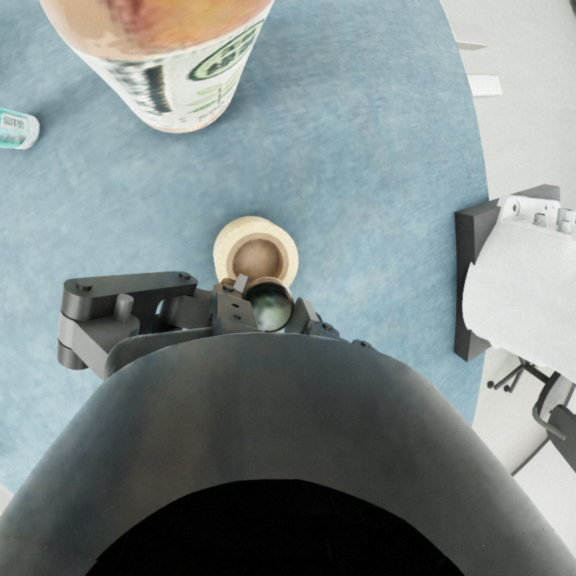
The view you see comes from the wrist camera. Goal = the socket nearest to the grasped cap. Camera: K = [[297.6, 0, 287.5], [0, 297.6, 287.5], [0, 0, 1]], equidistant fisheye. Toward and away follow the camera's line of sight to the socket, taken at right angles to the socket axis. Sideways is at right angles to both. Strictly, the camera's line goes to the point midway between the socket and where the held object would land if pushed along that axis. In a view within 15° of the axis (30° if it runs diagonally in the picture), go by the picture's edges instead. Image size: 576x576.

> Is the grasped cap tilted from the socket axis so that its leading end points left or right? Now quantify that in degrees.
Right, 8.0 deg

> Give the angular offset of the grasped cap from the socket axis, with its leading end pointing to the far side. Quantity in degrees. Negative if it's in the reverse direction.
9.8

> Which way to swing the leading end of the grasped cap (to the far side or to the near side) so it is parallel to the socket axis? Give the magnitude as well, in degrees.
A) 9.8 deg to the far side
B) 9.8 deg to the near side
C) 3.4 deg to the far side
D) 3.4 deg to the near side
B

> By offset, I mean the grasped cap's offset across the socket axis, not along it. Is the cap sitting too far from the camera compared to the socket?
Yes

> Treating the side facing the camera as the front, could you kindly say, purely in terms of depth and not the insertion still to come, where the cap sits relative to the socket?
Behind it

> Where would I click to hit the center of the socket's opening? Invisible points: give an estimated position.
(258, 264)

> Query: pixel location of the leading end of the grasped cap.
(267, 301)

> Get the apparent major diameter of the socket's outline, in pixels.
52 px

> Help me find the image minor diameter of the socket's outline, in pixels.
48 px

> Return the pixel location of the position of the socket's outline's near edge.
(245, 242)

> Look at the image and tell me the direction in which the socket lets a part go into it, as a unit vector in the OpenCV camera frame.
[-0.28, -0.34, 0.90]

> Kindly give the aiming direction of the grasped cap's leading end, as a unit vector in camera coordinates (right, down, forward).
[-0.08, -0.27, 0.96]

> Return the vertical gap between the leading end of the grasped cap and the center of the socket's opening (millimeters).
15.4 mm

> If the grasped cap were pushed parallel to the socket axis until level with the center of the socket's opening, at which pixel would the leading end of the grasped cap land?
(262, 292)

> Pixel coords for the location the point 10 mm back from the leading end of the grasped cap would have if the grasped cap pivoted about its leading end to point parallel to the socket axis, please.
(271, 308)

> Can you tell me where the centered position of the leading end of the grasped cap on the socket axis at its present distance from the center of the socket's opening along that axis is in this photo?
(263, 271)
